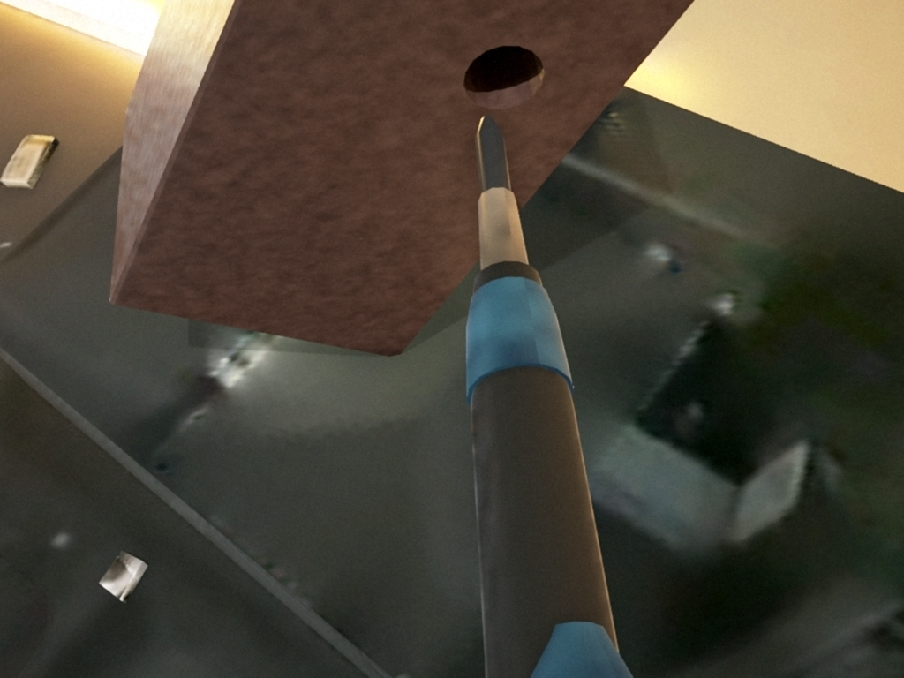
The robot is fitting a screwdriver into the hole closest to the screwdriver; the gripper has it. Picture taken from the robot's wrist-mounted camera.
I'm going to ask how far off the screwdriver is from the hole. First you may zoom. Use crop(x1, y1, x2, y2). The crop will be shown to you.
crop(250, 0, 690, 440)
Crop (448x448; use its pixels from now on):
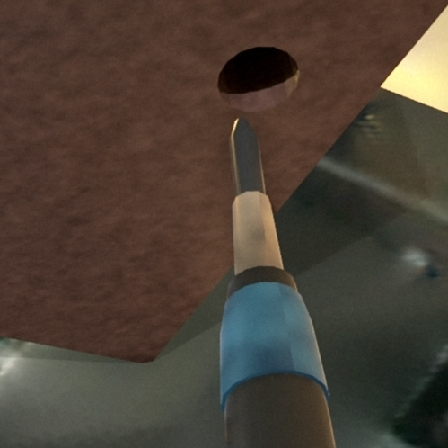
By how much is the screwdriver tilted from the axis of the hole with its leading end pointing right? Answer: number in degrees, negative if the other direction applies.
3
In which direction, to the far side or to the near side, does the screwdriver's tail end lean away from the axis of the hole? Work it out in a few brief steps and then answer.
If it were straight, the screwdriver would be seen about 44° from end-on
It's seen about 39° from end-on
Its tail end leans 44 - 39 = 5° to the near side, so its leading end points to the far side
=> near side
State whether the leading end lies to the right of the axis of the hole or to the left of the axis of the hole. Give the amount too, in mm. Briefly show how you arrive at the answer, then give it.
Leading end at (241, 122), hole at (258, 80)
Gap along the axis ≈ 9.2 mm
Pushed straight in, it lands at (231, 76)
Its miss has a component of 25.2 px left
Scale that way ≈ 7.15 px/mm
Offset = 25.2 / 7.15 = 3.5 mm
=> left, 3.5 mm
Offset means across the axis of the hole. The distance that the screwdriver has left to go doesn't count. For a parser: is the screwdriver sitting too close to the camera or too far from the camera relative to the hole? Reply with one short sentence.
It is too close to the camera.
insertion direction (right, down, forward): [-0.13, -0.82, 0.56]
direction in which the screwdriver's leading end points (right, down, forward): [-0.05, -0.78, 0.62]
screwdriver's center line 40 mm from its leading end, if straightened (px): (294, 370)
